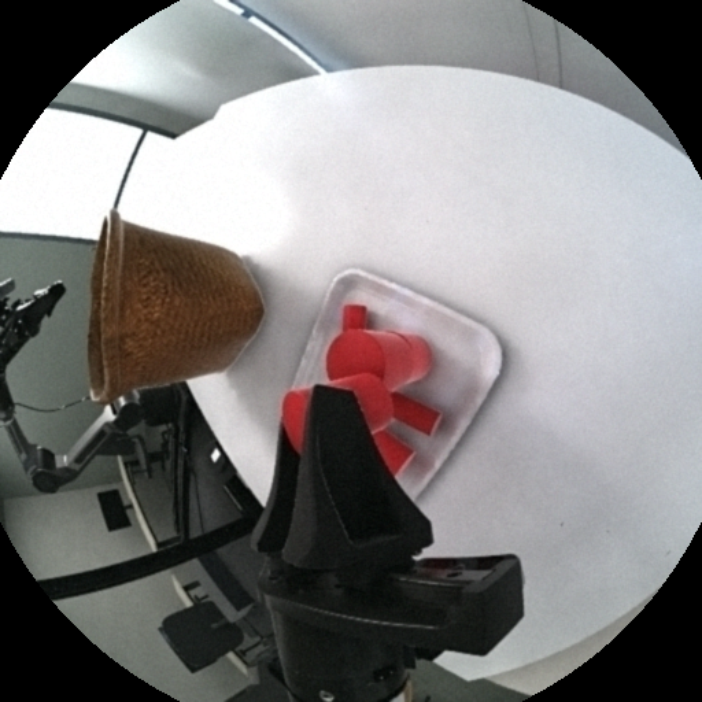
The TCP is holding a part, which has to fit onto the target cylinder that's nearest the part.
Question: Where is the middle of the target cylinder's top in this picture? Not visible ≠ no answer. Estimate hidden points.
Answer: (353, 365)

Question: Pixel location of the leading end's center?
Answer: (370, 402)

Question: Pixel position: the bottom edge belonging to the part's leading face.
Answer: (377, 430)

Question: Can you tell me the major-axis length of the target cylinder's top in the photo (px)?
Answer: 71 px

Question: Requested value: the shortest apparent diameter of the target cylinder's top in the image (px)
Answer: 59 px

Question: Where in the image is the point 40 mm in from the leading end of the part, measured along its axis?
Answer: (314, 421)

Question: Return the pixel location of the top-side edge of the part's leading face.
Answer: (363, 373)

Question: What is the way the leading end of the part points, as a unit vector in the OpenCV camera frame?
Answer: [0.74, -0.12, 0.67]

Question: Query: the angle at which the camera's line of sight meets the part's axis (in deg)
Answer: 47°

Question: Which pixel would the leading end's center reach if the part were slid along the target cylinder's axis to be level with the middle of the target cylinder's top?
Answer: (374, 400)

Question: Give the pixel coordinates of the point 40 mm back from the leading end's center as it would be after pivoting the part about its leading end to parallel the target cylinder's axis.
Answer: (327, 416)

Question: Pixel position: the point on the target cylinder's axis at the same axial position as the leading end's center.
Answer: (348, 365)

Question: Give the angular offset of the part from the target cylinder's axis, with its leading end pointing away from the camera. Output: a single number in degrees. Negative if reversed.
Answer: -15

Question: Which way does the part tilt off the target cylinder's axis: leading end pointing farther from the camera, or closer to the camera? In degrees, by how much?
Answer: closer, 15°

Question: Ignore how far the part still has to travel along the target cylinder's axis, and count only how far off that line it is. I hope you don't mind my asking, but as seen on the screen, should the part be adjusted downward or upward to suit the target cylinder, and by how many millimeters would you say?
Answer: Upward, 24 mm

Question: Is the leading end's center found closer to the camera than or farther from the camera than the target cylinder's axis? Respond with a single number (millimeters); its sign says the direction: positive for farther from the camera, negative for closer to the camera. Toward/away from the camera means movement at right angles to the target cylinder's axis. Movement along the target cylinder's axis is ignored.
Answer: -10

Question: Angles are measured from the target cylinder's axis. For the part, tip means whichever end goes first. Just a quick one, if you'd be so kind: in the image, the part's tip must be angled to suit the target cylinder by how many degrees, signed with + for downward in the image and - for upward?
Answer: +3°
